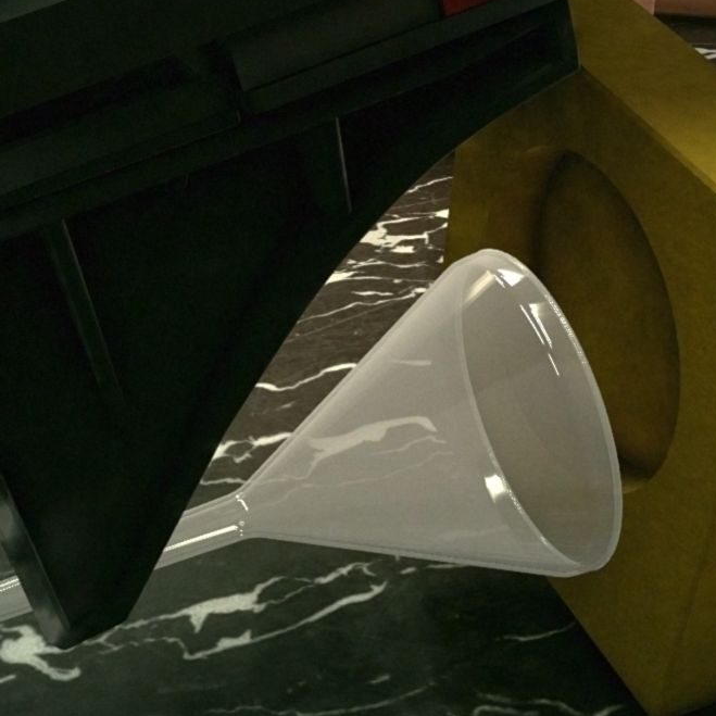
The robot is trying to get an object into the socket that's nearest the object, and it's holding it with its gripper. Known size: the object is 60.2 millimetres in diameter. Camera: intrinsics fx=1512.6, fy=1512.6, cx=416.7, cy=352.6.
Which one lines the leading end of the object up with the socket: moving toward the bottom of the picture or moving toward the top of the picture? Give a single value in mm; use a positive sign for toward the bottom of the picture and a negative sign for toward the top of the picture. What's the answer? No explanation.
-13.1
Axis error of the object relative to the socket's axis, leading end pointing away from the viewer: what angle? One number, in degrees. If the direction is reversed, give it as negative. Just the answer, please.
-6
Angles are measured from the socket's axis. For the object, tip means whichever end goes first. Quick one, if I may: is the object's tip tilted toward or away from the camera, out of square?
Toward
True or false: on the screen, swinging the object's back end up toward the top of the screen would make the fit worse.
False
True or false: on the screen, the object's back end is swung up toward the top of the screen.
False
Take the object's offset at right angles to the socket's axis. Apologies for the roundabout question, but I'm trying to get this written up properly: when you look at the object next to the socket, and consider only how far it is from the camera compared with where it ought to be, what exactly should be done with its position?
Move it closer to the camera
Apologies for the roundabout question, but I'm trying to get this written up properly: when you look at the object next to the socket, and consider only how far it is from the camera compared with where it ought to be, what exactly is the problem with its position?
It's too far from the camera
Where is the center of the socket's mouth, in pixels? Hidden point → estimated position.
(573, 321)
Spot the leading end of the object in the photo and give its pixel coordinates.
(534, 410)
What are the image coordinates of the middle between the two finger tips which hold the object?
(137, 584)
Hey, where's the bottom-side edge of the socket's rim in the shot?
(621, 493)
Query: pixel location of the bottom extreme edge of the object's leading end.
(589, 570)
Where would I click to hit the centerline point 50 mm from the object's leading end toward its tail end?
(274, 503)
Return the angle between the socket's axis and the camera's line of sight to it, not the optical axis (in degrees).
60°
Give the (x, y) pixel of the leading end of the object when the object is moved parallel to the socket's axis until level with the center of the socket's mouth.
(558, 403)
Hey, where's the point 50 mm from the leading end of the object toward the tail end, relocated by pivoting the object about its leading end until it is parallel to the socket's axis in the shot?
(276, 484)
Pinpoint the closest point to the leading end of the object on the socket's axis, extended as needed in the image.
(548, 328)
